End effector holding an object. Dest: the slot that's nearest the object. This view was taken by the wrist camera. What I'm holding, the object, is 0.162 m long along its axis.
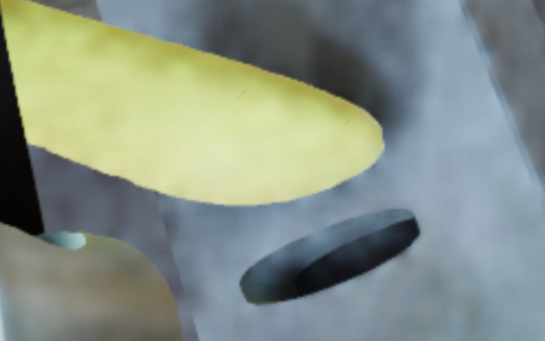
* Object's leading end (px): (336, 175)
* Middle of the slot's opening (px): (325, 258)
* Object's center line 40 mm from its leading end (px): (99, 101)
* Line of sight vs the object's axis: 33.0°
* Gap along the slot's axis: 2 mm
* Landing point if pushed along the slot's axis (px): (347, 176)
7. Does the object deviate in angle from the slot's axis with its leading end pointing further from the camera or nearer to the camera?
Nearer
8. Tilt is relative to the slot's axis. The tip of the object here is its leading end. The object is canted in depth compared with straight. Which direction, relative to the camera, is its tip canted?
Toward the camera
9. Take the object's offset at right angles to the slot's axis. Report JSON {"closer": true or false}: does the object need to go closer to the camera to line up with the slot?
{"closer": false}
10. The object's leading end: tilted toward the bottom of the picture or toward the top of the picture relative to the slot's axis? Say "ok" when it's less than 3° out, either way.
Down
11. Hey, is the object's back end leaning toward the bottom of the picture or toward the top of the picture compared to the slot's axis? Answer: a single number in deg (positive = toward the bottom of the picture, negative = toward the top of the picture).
-7.2
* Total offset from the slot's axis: 9 mm
